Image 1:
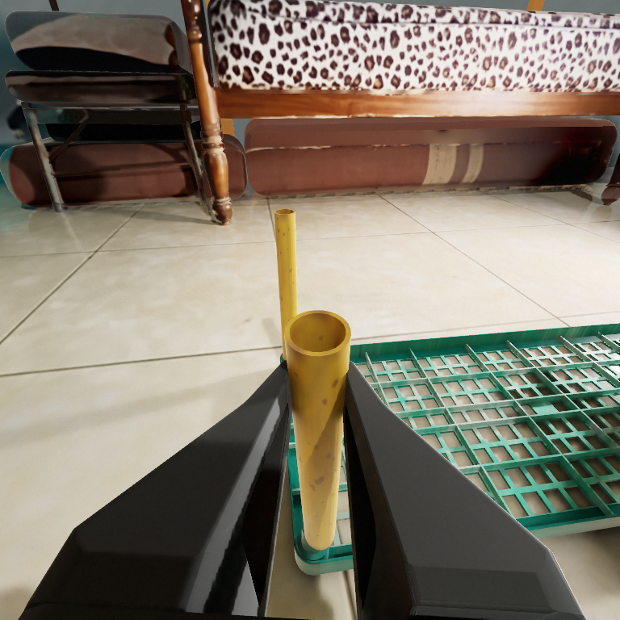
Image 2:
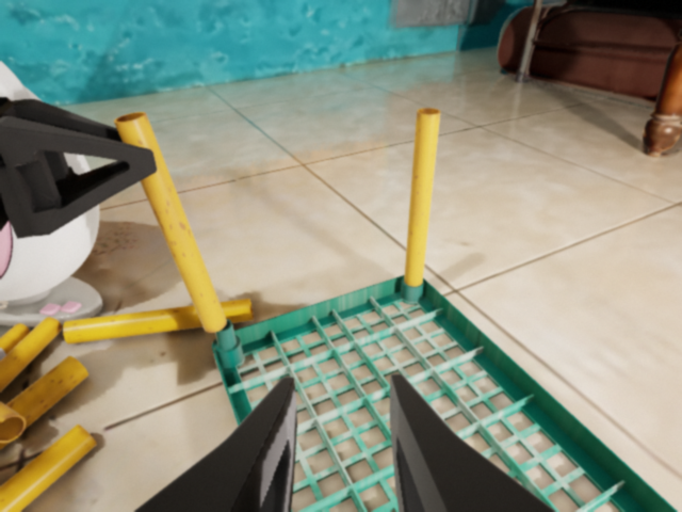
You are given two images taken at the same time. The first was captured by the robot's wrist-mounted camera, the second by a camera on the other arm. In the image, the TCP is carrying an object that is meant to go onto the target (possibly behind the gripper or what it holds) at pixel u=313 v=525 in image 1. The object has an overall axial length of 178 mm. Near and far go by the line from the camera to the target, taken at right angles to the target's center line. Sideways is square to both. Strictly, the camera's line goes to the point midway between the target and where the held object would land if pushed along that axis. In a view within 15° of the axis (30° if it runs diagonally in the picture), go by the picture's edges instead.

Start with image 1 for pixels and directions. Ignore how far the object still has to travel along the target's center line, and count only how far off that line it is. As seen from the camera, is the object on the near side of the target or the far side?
near
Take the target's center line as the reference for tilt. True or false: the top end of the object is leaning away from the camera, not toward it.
False
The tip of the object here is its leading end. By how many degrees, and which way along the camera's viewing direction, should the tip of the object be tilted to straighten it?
6.8° toward the camera
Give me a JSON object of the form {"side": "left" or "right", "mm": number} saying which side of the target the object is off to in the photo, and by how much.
{"side": "right", "mm": 4}
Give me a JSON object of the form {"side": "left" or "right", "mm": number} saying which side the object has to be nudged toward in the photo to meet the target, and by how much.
{"side": "left", "mm": 4}
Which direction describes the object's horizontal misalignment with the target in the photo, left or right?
Right
